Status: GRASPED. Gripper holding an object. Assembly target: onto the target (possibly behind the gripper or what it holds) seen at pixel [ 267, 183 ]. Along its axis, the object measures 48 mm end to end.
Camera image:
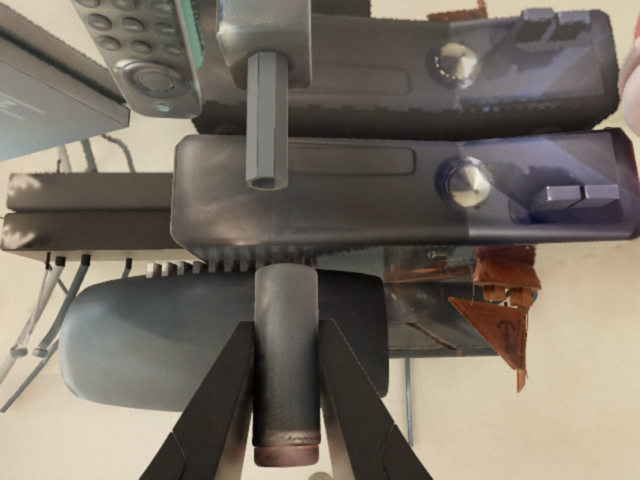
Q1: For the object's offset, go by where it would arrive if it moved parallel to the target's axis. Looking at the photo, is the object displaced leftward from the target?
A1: No
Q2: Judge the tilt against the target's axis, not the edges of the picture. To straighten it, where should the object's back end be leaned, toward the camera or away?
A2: It should be leaned away from the camera.
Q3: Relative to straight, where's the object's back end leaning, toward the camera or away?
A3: It's leaning toward the camera.
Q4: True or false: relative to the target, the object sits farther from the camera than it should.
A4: False
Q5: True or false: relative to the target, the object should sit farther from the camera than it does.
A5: True
